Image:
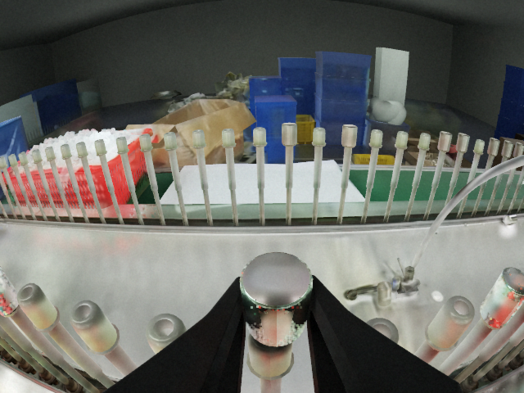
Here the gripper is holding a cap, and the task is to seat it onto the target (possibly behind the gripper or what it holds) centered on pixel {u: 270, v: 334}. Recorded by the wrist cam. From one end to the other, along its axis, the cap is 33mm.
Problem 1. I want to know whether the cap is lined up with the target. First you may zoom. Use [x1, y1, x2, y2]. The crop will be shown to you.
[200, 230, 340, 370]
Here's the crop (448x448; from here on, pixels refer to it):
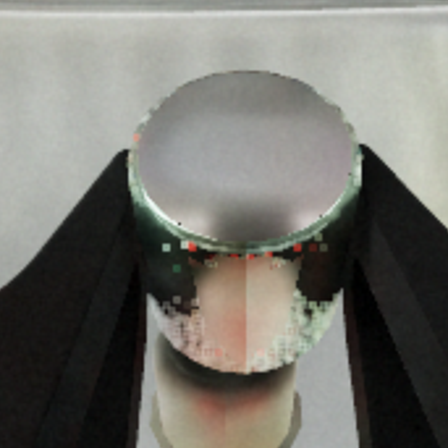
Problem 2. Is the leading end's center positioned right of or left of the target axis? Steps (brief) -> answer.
Leading end at [244, 288], target at [225, 335]
Gap along the axis ≈ 5.2 mm
Pushed straight on, it lands at [243, 307]
Its miss has a component of 18.3 px right
Scale that way ≈ 7.21 px/mm
Offset = 18.3 / 7.21 = 2.5 mm
Final answer: right
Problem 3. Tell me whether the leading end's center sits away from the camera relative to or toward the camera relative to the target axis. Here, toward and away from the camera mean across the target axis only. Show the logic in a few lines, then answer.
Leading end at [244, 288], target at [225, 335]
Gap along the axis ≈ 5.2 mm
Pushed straight on, it lands at [243, 307]
Its miss has a component of 27.9 px away from the camera
Scale that way ≈ 5.97 px/mm
Offset = 27.9 / 5.97 = 4.7 mm
Final answer: away
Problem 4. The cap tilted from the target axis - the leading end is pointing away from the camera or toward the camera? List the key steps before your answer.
Leading end at [244, 288]
30 mm back along its center line: [244, 162]
If it were straight, that would be at [247, 145]
The difference has a component of 16.9 px toward the camera
At about 6.69 px/mm, that's 16.9 / 6.69 = 2.5 mm
Its top leans asin(2.5 / 30) = 5° that way, so its leading end points away from the camera
Final answer: away
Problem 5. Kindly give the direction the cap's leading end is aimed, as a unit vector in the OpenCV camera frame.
[0.04, 0.81, 0.58]
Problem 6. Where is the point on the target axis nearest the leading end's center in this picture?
[225, 317]
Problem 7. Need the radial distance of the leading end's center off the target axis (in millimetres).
5.3 mm
